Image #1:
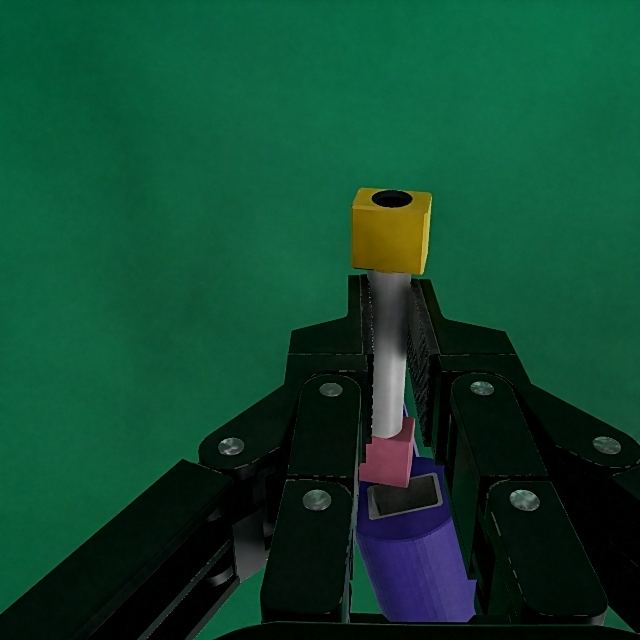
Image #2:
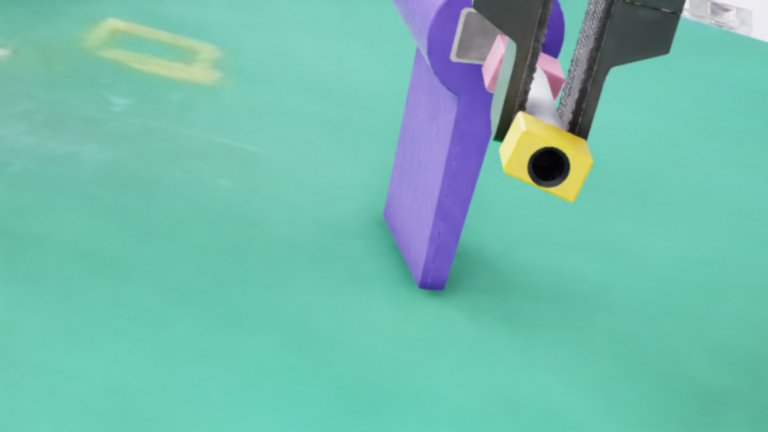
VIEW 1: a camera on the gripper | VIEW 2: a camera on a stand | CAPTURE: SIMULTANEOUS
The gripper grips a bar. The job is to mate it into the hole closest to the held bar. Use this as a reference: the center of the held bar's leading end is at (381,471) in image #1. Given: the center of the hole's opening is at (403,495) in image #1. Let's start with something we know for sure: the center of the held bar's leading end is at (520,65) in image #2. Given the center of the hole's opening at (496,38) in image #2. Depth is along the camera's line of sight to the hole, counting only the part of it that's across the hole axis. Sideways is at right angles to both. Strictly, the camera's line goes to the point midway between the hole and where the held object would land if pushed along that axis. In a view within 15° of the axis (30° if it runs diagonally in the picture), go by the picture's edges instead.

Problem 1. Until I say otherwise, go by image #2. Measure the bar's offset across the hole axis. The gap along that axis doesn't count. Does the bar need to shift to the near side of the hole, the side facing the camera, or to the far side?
near
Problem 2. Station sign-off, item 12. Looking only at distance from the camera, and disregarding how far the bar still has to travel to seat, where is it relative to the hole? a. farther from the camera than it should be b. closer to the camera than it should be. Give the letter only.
a
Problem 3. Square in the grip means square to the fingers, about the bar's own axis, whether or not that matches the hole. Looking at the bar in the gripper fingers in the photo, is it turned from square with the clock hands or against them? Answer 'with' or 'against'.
with
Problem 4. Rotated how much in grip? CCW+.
-12°
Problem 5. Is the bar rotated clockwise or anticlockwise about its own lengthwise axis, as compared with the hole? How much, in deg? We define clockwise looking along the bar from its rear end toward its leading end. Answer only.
14° clockwise
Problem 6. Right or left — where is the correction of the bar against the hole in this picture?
Left
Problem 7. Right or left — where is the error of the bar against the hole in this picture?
Right
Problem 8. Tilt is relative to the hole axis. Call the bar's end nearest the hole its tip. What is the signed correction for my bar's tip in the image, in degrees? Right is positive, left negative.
-5°
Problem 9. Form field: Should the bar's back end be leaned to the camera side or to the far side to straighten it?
The back end should be leaned 17° to the far side.
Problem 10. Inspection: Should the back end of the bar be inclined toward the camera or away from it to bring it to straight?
The back end should be inclined 17° away from the camera.
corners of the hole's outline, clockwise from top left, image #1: (371,488), (432,474), (438,503), (373,517)
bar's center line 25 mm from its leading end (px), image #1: (384,405)
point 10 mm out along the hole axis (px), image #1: (395,468)
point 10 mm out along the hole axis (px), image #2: (508,56)
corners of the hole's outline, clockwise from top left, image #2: (466,10), (539,18), (526,65), (454,58)
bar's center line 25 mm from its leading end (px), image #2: (528,92)
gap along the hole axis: 7.6 mm
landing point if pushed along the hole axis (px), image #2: (511,51)
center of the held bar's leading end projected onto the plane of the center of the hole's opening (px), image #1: (387,492)
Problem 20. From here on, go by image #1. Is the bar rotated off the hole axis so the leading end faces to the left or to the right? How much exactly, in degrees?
14° left
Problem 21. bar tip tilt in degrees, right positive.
-14
